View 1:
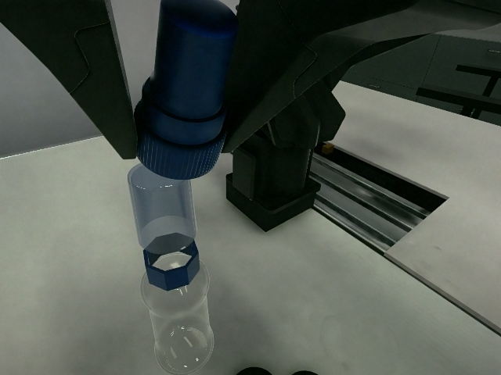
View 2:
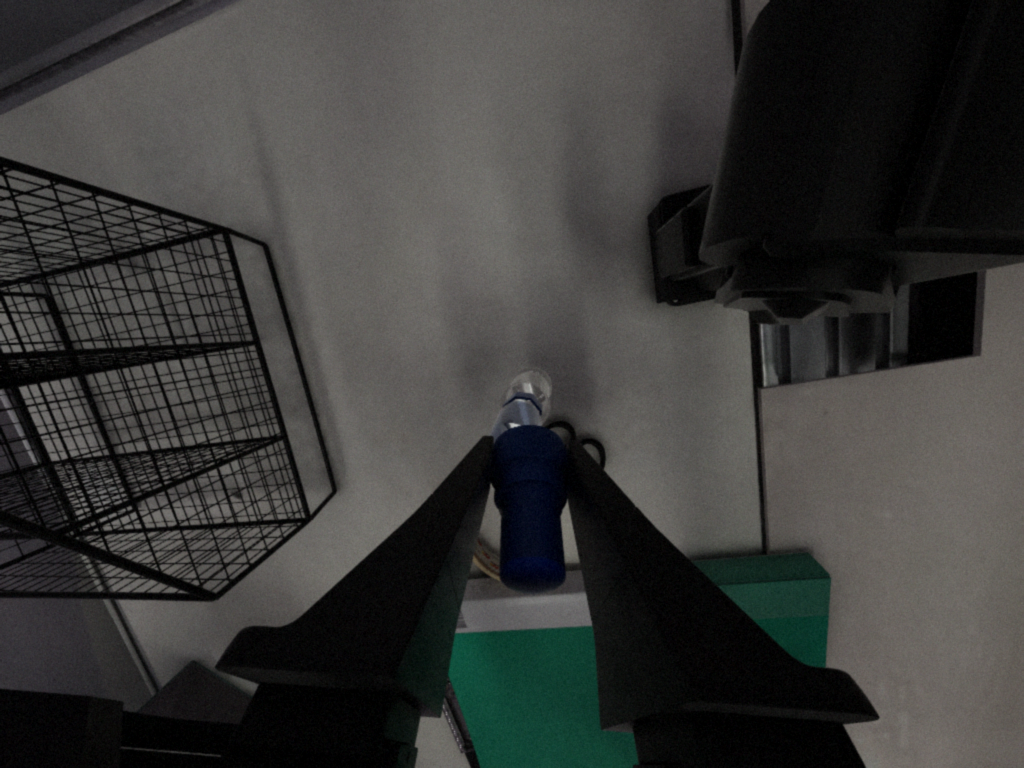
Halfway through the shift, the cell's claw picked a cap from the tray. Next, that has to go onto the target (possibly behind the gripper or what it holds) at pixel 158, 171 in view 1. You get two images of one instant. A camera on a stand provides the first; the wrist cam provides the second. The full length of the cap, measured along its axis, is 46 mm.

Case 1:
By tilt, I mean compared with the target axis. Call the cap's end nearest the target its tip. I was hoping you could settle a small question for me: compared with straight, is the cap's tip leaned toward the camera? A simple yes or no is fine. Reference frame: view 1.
No
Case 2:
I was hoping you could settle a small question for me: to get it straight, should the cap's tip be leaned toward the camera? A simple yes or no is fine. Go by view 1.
Yes
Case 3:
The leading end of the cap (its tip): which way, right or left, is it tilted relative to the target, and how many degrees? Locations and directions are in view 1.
Left, 9.6°
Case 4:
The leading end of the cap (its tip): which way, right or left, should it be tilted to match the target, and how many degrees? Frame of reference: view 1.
Right, 9.6°
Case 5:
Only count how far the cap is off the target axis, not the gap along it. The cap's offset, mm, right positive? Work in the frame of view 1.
7 mm
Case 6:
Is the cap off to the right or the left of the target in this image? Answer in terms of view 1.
The right
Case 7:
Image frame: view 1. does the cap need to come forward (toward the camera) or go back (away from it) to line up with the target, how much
forward, 2 mm
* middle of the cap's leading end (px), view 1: (178, 147)
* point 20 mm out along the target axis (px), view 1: (150, 115)
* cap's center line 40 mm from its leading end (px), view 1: (198, 30)
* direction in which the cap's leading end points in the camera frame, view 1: [-0.31, 0.58, 0.76]
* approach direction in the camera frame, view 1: [-0.05, 0.82, 0.57]
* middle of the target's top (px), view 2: (511, 444)
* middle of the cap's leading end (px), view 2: (528, 451)
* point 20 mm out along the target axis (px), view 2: (504, 467)
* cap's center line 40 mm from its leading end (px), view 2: (531, 560)
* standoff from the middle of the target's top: 7 mm
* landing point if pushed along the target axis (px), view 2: (530, 443)
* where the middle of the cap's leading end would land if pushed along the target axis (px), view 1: (180, 166)
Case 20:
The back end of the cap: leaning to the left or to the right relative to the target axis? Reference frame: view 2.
right
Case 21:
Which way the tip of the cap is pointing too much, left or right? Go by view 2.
It points too much to the left.
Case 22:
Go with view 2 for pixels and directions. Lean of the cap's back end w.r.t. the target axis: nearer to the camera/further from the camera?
further
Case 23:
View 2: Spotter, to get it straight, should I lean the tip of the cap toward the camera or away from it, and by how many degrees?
Away from the camera, 20.7°
